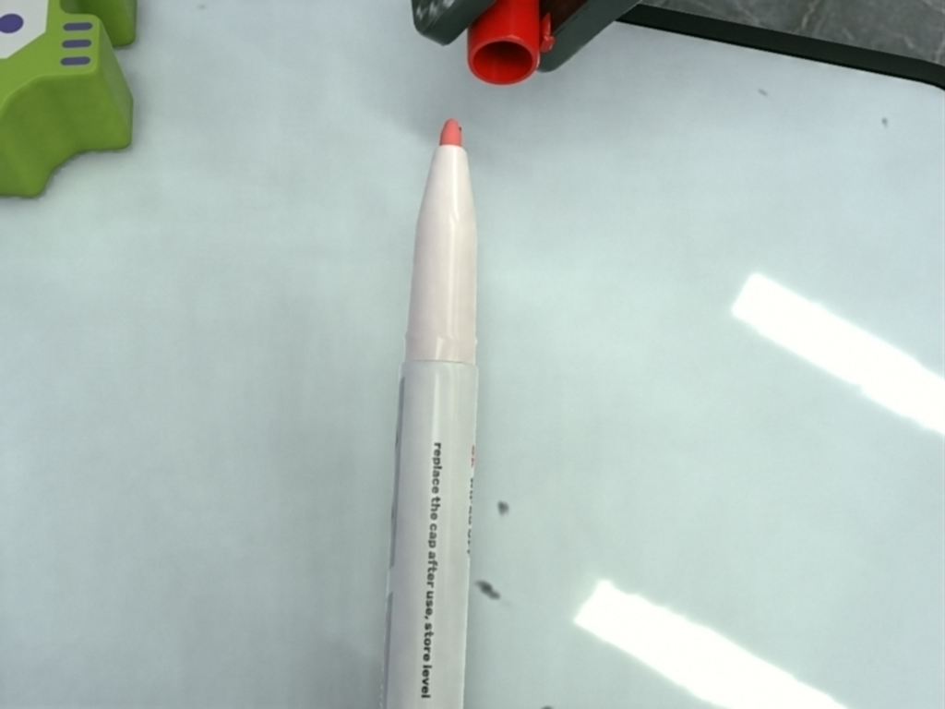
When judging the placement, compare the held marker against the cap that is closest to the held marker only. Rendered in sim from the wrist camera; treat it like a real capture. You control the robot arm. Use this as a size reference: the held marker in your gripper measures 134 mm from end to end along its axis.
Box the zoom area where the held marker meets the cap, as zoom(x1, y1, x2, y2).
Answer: zoom(230, 20, 670, 460)
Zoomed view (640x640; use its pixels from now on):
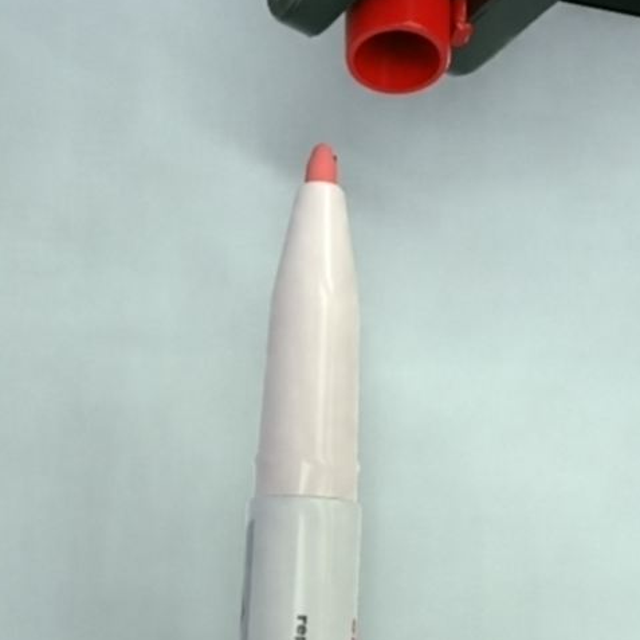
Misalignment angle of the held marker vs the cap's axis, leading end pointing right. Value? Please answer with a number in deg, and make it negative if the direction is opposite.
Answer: 1.9
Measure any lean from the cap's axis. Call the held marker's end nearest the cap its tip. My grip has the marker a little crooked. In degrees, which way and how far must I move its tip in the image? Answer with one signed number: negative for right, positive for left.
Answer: 1.9°
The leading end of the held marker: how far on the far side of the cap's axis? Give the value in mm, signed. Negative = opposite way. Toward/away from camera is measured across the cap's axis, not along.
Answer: -6.6
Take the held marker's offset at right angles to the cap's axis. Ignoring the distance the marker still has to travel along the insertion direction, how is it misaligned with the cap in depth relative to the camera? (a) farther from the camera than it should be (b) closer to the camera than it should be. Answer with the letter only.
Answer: b
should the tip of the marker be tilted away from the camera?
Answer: yes
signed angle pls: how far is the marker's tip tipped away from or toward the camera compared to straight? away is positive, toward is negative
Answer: -16.1°
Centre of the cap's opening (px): (396, 60)
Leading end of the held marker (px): (323, 144)
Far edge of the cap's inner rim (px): (395, 90)
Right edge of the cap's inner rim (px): (441, 61)
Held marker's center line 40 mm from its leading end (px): (301, 584)
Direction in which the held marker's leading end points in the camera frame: [0.05, -0.99, 0.12]
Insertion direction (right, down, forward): [0.01, -0.92, 0.39]
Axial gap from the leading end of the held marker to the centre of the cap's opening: 15.3 mm
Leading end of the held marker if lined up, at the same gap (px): (396, 188)
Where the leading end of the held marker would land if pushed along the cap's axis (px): (326, 12)
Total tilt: 16.2°
